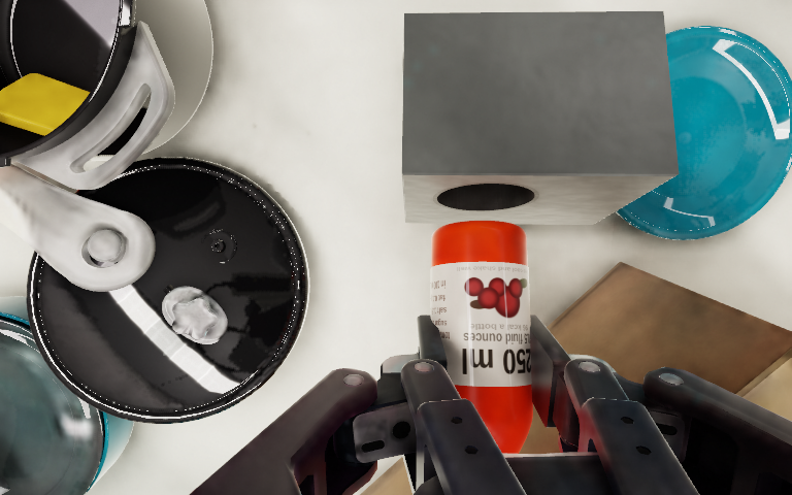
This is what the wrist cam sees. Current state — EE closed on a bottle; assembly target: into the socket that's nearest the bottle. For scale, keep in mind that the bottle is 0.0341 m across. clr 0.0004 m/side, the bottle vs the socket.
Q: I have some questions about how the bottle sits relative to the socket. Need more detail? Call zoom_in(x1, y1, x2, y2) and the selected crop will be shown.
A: zoom_in(290, 90, 650, 450)
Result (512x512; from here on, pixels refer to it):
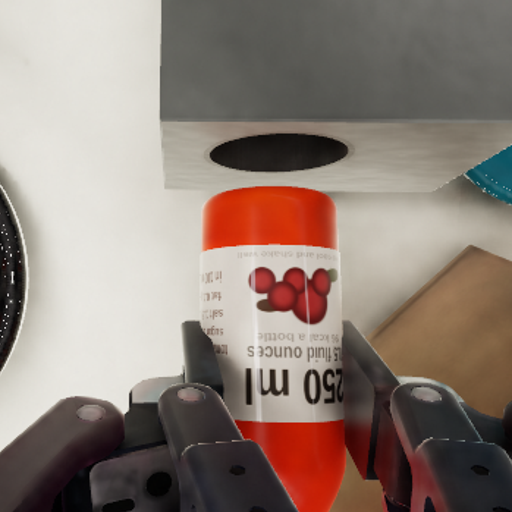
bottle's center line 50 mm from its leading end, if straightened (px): (270, 401)
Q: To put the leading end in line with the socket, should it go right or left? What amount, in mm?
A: right, 2.6 mm
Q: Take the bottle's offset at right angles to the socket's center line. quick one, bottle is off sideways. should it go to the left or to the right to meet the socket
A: to the right
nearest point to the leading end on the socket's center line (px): (278, 197)
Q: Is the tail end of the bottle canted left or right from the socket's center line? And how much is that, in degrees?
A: 0 degrees
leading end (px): (267, 197)
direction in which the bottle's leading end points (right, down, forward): [0.01, -0.98, 0.18]
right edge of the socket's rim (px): (348, 152)
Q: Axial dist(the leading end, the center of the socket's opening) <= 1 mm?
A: no
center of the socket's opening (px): (277, 154)
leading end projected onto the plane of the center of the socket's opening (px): (267, 155)
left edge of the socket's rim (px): (209, 157)
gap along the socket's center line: 11.2 mm
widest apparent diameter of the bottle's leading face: 127 px
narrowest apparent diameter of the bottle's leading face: 27 px
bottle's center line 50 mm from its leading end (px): (271, 401)
